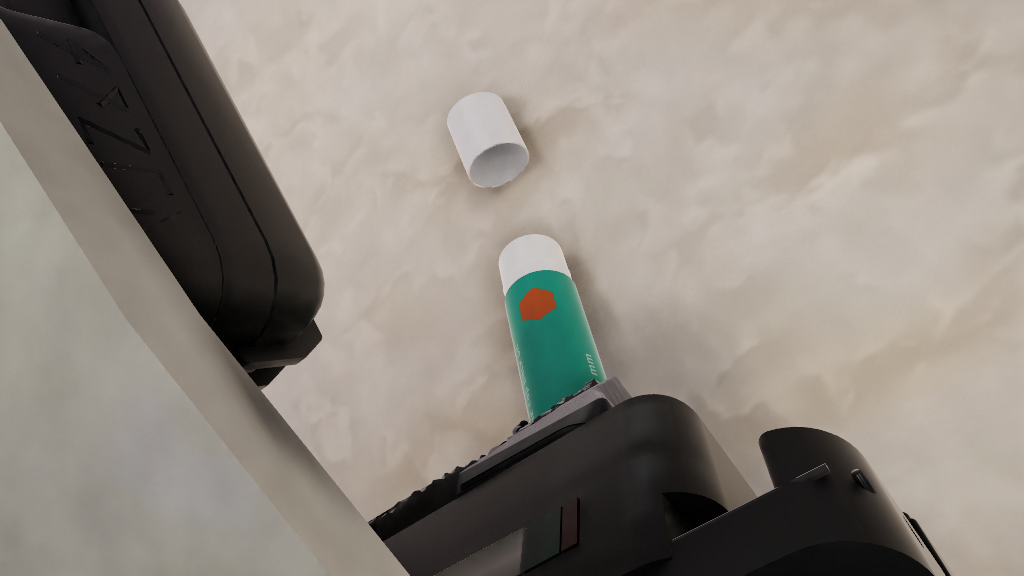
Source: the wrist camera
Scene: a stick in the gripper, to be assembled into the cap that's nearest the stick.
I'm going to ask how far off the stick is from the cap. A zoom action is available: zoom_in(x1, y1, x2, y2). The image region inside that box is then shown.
zoom_in(330, 60, 760, 490)
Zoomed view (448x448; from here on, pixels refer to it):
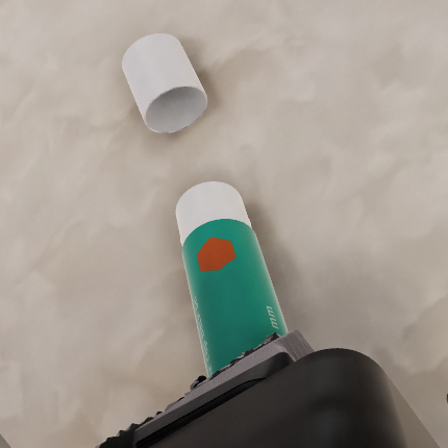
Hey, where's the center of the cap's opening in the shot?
(175, 109)
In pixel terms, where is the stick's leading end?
(209, 207)
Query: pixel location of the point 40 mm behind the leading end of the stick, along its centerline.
(239, 319)
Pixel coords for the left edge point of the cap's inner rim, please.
(146, 123)
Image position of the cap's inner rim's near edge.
(167, 90)
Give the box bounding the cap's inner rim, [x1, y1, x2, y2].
[145, 86, 206, 131]
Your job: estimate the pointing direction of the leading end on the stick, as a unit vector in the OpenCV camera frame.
[-0.15, -0.66, 0.74]
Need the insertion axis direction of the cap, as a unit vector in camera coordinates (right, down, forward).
[-0.34, -0.81, 0.48]
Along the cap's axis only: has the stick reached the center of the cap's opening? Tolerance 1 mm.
No
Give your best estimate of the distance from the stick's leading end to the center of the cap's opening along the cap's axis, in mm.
34.4 mm
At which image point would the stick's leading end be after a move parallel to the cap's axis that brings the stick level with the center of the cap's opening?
(166, 112)
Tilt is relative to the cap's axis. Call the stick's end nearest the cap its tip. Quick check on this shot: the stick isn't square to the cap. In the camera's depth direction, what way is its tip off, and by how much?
Away from the camera, 20°
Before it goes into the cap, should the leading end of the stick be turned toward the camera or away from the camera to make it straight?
toward
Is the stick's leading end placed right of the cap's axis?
No
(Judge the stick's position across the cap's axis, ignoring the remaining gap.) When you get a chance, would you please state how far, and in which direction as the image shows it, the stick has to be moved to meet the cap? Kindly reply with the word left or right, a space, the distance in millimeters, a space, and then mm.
right 2.8 mm
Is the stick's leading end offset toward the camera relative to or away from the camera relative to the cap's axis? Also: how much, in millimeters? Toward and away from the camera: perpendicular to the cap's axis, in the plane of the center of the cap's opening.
Toward, 0.7 mm
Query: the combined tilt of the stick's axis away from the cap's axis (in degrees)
21°
